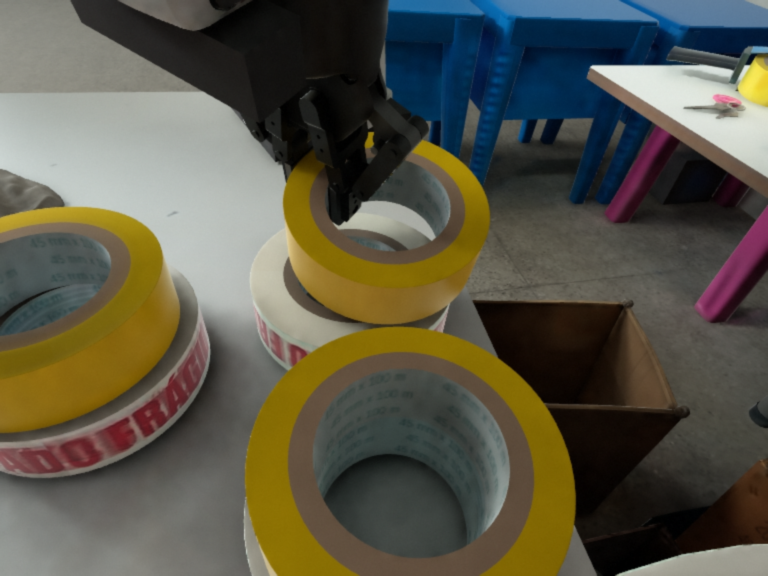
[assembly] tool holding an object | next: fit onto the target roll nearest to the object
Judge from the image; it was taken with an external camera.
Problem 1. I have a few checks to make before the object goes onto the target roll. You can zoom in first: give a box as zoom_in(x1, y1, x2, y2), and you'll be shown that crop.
zoom_in(150, 20, 610, 480)
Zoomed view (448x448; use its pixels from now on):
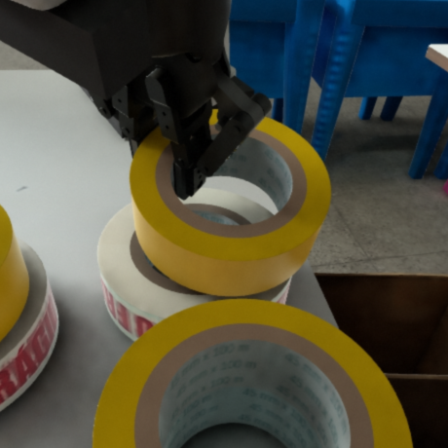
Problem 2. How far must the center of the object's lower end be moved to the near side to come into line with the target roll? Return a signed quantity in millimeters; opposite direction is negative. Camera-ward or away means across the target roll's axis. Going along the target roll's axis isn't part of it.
13
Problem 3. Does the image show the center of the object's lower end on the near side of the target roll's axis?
No
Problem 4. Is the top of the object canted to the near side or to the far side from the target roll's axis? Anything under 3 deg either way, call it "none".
Near side
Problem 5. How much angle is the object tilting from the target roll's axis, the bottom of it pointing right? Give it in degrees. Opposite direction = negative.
-2
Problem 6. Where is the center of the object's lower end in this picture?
(225, 216)
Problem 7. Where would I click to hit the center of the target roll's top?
(197, 244)
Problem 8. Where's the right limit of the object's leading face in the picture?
(314, 224)
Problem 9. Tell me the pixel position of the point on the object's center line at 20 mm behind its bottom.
(228, 198)
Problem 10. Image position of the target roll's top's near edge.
(190, 322)
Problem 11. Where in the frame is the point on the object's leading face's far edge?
(229, 152)
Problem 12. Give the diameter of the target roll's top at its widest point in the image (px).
198
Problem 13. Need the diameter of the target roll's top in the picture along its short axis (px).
135
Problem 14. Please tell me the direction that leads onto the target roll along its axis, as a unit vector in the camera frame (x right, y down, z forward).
[-0.07, 0.71, 0.70]
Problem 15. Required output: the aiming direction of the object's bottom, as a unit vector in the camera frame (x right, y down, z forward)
[-0.10, 0.54, 0.84]
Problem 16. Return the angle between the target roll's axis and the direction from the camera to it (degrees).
48
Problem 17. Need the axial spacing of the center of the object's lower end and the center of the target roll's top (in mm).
16
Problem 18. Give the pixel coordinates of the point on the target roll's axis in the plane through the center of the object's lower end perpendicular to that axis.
(198, 227)
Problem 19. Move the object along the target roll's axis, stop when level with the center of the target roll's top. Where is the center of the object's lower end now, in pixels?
(224, 233)
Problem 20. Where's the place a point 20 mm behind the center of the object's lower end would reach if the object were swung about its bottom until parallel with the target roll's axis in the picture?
(227, 193)
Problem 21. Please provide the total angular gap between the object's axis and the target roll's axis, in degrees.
13
